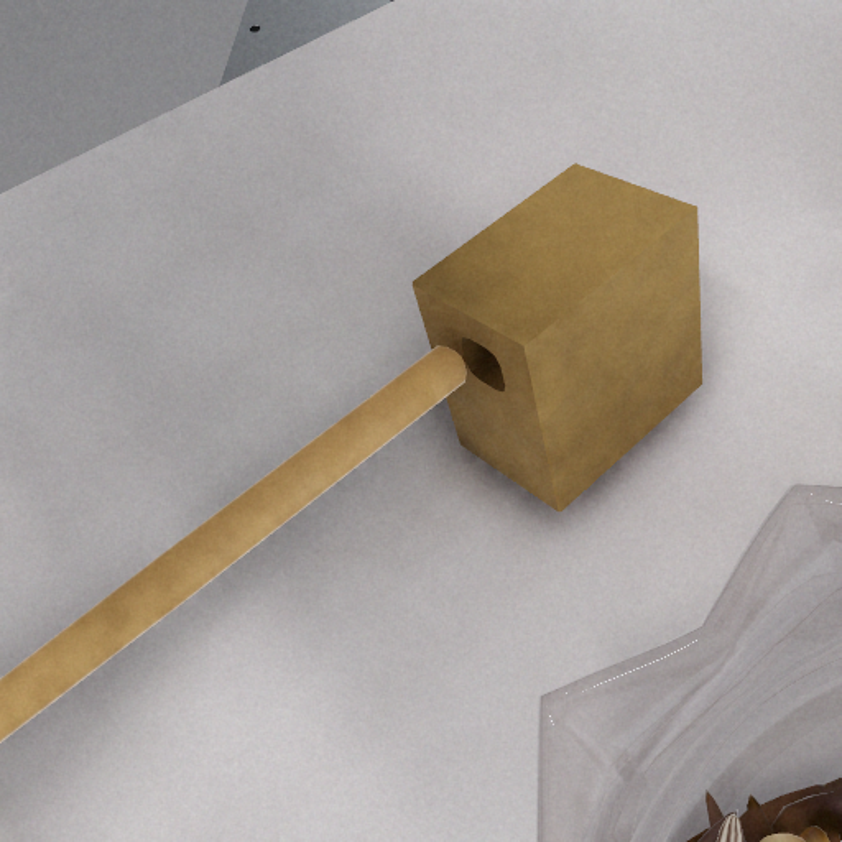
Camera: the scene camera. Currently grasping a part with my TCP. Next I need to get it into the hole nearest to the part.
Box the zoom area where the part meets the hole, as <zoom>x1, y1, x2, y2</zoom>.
<zoom>330, 240, 550, 460</zoom>
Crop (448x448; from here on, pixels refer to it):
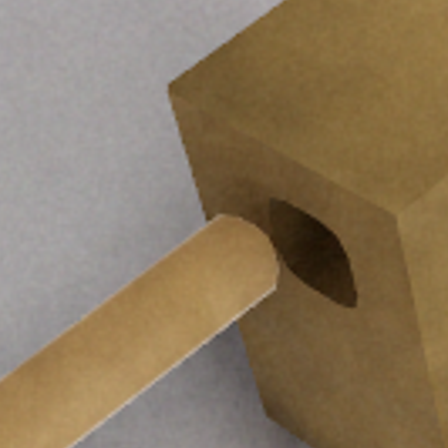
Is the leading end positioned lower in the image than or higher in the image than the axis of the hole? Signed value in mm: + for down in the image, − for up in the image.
-3.6
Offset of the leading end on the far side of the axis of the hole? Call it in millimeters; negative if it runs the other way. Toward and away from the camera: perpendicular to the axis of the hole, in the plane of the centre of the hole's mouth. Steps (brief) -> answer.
Leading end at (255, 245), hole at (312, 253)
Gap along the axis ≈ 2.2 mm
Pushed straight in, it lands at (273, 231)
Its miss has a component of 17.0 px away from the camera
Scale that way ≈ 4.7 px/mm
Offset = 17.0 / 4.7 = 3.6 mm
=> 3.6
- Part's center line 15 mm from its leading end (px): (127, 343)
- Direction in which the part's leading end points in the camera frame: [0.74, -0.58, 0.34]
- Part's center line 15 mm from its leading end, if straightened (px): (127, 344)
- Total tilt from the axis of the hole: 1°
